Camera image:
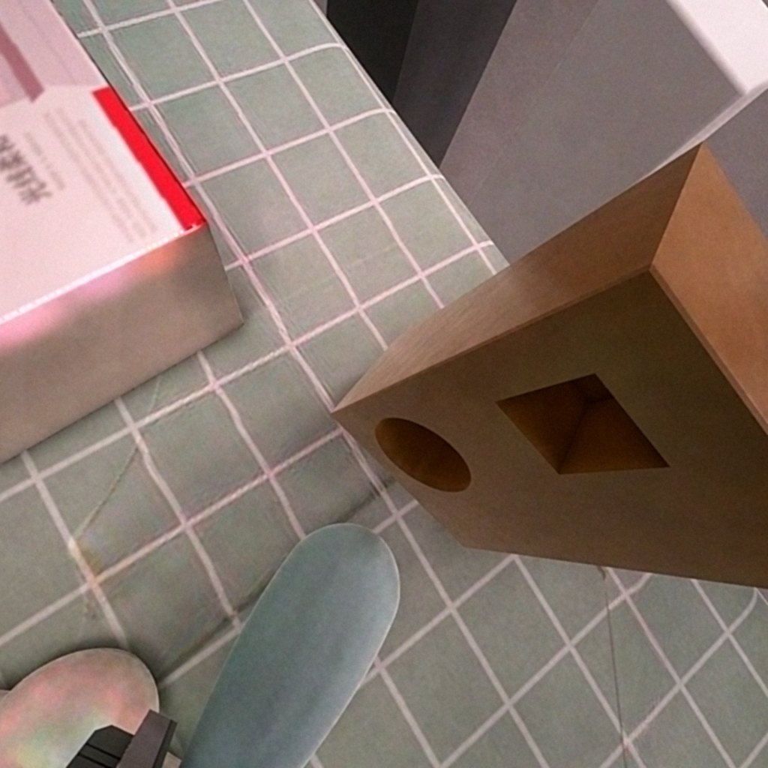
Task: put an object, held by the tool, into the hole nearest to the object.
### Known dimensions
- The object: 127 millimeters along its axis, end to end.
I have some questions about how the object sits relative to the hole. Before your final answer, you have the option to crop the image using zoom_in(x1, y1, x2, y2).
zoom_in(120, 308, 580, 768)
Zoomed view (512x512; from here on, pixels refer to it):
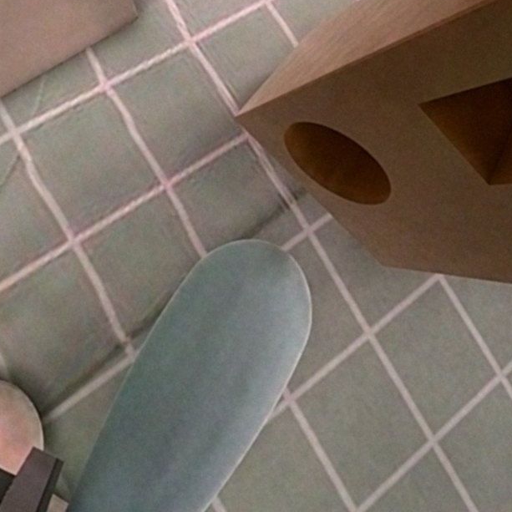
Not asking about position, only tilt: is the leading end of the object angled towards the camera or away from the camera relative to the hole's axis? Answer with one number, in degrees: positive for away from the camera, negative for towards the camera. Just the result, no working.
-1
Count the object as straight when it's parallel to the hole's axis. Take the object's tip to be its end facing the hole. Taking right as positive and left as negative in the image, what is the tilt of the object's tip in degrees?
-3°
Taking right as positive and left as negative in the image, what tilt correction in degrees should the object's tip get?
3°
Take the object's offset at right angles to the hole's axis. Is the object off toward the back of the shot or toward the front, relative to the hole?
Toward the back
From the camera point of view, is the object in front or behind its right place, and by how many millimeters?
Behind, 6.9 mm
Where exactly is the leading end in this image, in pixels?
[280, 249]
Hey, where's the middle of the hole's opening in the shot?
[334, 165]
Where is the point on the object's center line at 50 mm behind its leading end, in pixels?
[143, 482]
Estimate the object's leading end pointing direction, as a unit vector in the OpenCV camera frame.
[0.50, -0.70, 0.51]
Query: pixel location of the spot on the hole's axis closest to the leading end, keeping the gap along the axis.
[283, 241]
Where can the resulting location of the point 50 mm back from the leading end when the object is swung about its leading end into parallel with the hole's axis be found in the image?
[131, 473]
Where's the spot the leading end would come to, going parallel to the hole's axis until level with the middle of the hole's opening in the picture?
[329, 175]
